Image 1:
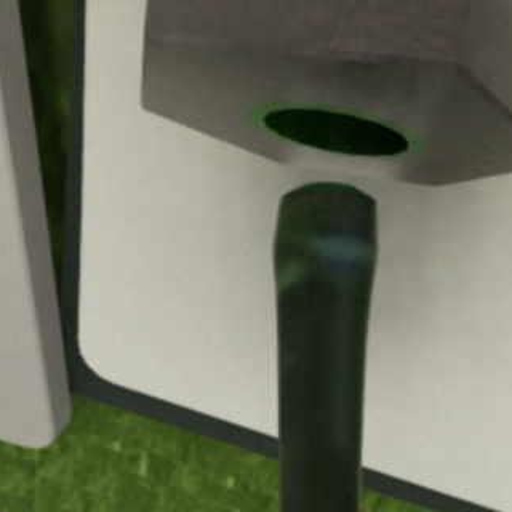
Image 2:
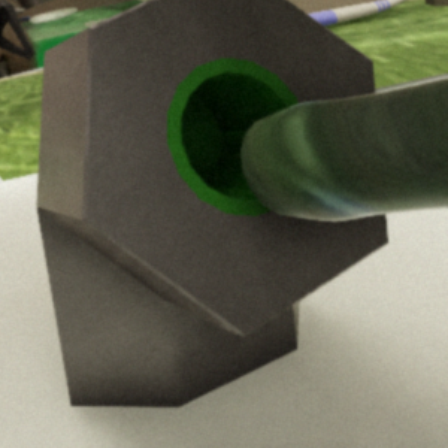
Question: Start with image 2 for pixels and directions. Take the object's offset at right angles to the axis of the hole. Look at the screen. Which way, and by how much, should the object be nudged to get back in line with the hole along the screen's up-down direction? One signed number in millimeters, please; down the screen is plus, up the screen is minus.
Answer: -5.3 mm
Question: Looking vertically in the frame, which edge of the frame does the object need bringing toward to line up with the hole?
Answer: The top edge
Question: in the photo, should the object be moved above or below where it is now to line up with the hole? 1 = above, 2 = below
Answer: 1
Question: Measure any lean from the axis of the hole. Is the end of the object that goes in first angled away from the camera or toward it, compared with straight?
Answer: toward
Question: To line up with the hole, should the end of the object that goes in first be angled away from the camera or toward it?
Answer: away
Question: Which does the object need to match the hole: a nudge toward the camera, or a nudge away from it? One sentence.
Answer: It needs a nudge toward the camera.
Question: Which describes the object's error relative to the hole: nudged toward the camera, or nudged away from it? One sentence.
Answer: It's nudged away from the camera.
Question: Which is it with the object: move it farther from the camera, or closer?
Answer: Move it closer to the camera, 1.3 mm.
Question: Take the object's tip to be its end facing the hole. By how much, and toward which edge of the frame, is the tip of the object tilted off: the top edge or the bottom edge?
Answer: 6° toward the bottom edge
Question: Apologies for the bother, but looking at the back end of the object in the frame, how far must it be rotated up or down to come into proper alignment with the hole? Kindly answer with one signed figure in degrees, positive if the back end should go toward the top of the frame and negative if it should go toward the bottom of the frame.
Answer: -6°
